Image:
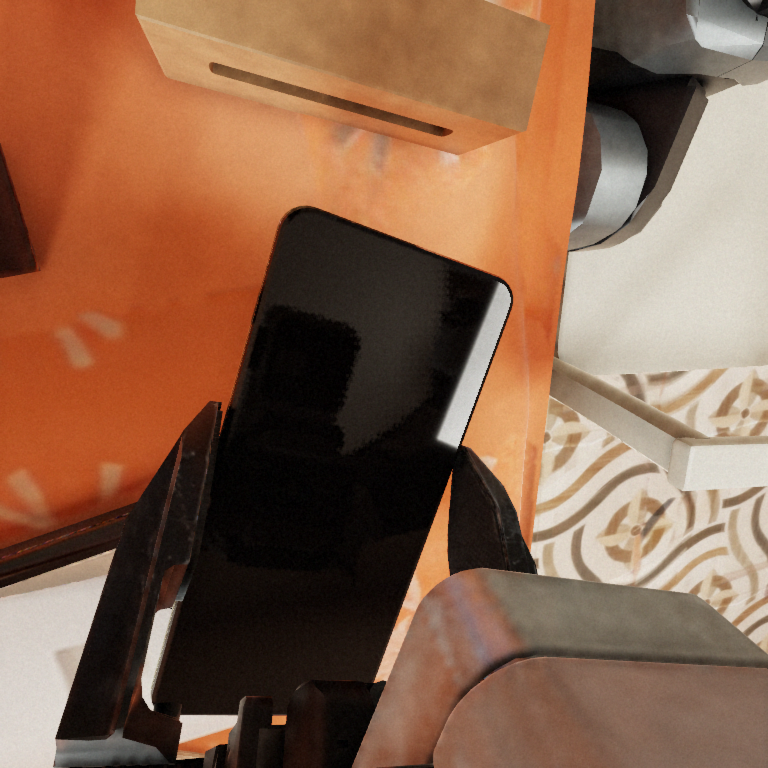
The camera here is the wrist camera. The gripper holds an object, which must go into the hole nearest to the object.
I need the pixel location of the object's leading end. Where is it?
[411, 243]

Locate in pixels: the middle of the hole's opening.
[338, 103]

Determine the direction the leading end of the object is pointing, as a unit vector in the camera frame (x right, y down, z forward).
[0.31, -0.93, -0.18]

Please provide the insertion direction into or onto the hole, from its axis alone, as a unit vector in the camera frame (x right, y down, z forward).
[0.18, -0.95, -0.24]

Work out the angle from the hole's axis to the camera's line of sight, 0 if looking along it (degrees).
75.6

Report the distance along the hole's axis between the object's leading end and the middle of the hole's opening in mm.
38.0 mm

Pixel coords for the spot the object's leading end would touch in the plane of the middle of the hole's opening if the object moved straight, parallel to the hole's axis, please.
[438, 97]

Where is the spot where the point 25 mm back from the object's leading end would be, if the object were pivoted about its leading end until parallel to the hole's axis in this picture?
[395, 330]

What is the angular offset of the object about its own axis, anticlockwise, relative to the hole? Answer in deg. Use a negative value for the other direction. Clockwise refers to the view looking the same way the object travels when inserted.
-0.7

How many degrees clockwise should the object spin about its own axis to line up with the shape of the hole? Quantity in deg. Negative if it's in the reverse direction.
-0.7

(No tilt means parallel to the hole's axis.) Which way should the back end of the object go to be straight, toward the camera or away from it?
Away from the camera, by 2.5°.

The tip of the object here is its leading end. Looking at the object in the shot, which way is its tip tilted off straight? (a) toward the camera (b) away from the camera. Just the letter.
b

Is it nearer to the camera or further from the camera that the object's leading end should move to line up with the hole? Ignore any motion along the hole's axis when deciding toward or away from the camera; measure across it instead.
Further

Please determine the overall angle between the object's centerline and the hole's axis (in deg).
8.3
